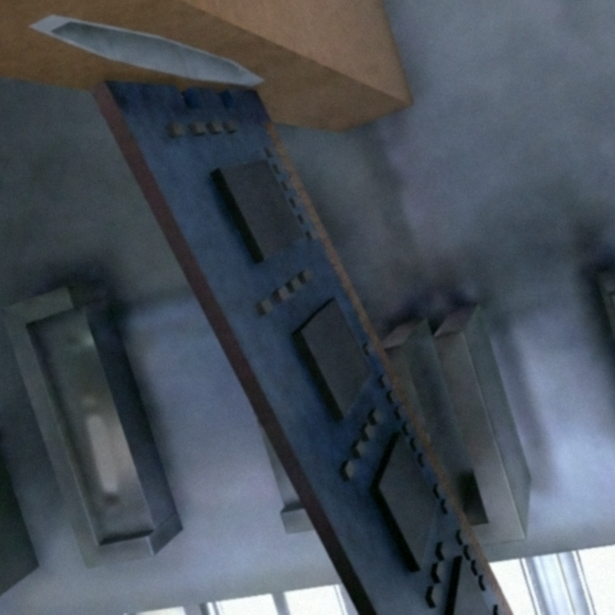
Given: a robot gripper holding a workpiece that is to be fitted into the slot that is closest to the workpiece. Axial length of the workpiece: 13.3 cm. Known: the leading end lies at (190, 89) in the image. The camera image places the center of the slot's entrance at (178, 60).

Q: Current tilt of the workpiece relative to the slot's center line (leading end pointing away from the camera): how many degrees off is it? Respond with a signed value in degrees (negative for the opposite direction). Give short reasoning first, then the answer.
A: If it were straight, the workpiece would be seen about 76° from end-on
It's seen about 77° from end-on
Its rear end leans 77 - 76 = 1° away from the camera, so its leading end points towards the camera
=> -1
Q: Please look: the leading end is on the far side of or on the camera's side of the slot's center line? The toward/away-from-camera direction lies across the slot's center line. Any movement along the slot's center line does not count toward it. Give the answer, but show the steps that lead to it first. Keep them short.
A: Leading end at (190, 89), slot at (178, 60)
Gap along the axis ≈ 1.7 mm
Pushed straight in, it lands at (185, 71)
Its miss has a component of 12.8 px away from the camera
Scale that way ≈ 3.33 px/mm
Offset = 12.8 / 3.33 = 3.8 mm
=> far side
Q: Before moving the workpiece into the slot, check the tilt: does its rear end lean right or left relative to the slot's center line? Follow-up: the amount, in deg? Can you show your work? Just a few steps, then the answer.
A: Leading end at (190, 89)
50 mm back along its center line: (430, 570)
If it were straight, that would be at (358, 609)
The difference has a component of 81.3 px right
At about 10.63 px/mm, that's 81.3 / 10.63 = 7.6 mm
Its rear end leans asin(7.6 / 50) = 9° that way, so its leading end points left
=> right, 9°
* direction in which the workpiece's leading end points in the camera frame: [-0.44, -0.89, -0.08]
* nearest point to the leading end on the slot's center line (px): (184, 79)
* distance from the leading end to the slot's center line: 3.8 mm
